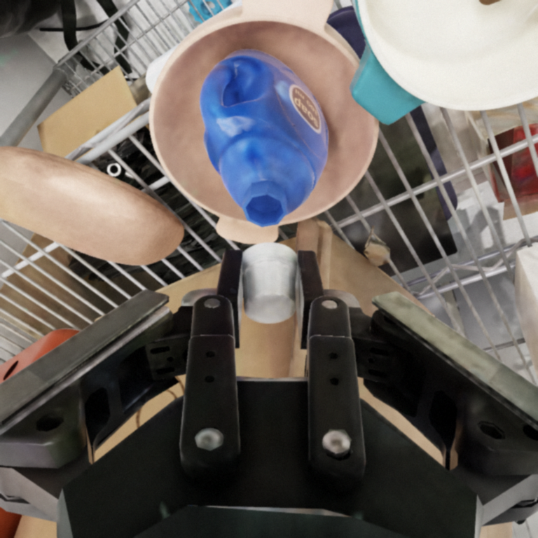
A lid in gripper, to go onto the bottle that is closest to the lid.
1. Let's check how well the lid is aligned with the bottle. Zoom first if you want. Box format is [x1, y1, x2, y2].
[160, 160, 370, 370]
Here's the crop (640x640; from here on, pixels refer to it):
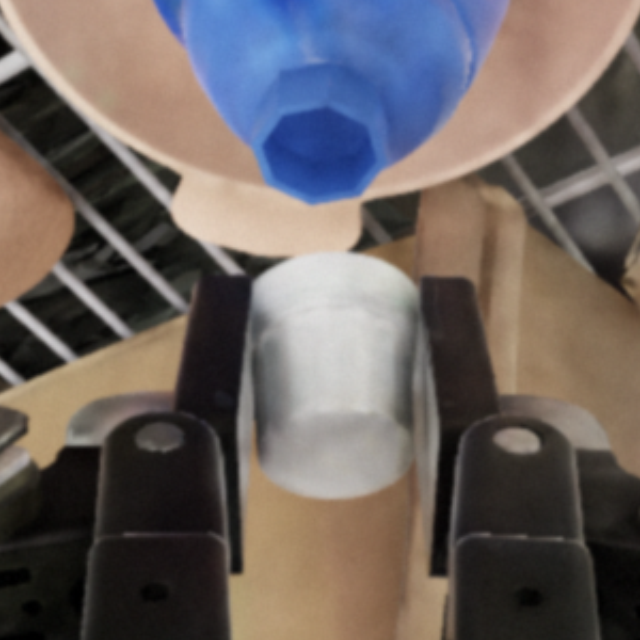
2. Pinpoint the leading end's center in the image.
(330, 312)
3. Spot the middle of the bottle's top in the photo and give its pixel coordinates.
(319, 153)
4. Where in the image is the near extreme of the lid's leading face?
(335, 249)
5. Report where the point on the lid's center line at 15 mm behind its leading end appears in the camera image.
(334, 404)
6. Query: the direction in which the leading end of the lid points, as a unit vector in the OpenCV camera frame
[-0.04, -0.78, 0.63]
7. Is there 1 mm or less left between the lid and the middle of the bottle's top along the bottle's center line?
No
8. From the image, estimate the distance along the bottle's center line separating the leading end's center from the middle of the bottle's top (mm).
27.8
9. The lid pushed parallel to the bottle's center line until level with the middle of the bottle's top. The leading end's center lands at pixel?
(337, 177)
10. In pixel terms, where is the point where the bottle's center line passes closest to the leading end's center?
(310, 288)
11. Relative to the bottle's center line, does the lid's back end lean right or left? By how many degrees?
4° right
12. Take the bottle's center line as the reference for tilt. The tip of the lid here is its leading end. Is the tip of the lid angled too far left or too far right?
Too far left
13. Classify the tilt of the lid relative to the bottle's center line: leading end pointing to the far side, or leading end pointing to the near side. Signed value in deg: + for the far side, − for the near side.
-5
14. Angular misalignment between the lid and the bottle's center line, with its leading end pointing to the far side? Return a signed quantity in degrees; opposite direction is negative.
-5
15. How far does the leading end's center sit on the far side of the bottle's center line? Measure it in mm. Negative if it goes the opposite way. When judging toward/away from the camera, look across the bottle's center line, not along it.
4.2
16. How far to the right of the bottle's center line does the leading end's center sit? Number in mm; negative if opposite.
2.8
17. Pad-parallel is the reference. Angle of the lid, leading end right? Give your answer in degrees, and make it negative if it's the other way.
-2
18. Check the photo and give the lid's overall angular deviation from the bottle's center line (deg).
6
